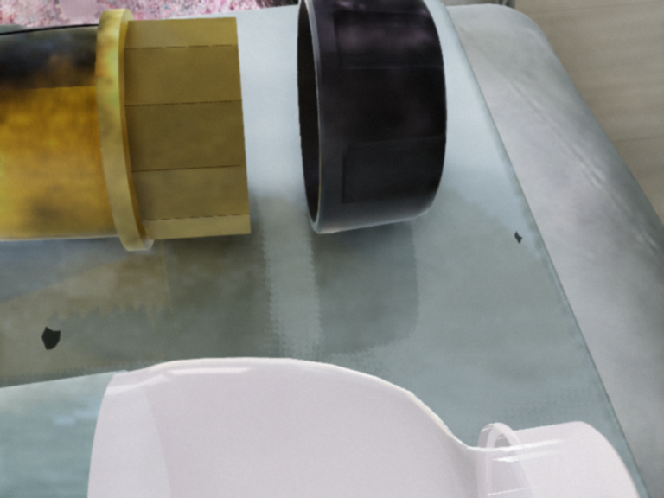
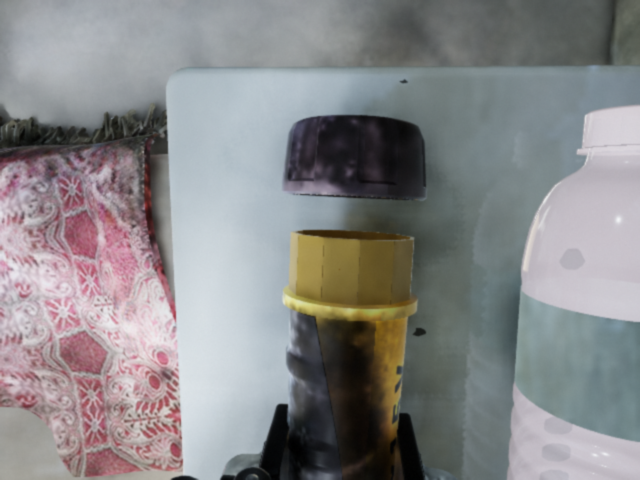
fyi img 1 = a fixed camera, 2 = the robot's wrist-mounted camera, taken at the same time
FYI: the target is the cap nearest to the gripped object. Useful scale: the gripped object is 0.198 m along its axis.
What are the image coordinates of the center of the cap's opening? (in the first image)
(307,114)
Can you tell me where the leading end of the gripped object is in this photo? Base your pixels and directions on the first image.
(243,127)
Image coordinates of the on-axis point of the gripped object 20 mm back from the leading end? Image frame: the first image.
(149,131)
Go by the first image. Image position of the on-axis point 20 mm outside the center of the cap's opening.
(213,118)
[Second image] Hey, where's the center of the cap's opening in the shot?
(353,196)
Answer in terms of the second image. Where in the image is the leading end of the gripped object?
(352,234)
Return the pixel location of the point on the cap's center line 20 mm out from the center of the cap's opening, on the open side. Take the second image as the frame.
(350,251)
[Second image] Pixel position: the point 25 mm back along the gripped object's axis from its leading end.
(349,300)
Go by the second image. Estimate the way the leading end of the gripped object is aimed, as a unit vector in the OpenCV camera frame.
[0.05, -0.99, -0.09]
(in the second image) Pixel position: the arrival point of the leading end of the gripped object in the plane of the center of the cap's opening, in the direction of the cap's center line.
(354,197)
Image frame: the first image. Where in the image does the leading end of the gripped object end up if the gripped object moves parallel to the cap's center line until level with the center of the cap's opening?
(307,124)
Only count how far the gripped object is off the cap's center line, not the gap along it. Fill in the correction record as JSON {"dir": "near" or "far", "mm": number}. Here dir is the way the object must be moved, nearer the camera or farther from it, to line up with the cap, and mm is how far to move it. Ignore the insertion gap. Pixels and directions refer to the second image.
{"dir": "near", "mm": 2.2}
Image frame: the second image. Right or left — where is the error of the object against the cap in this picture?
Right
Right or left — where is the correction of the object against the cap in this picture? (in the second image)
Left
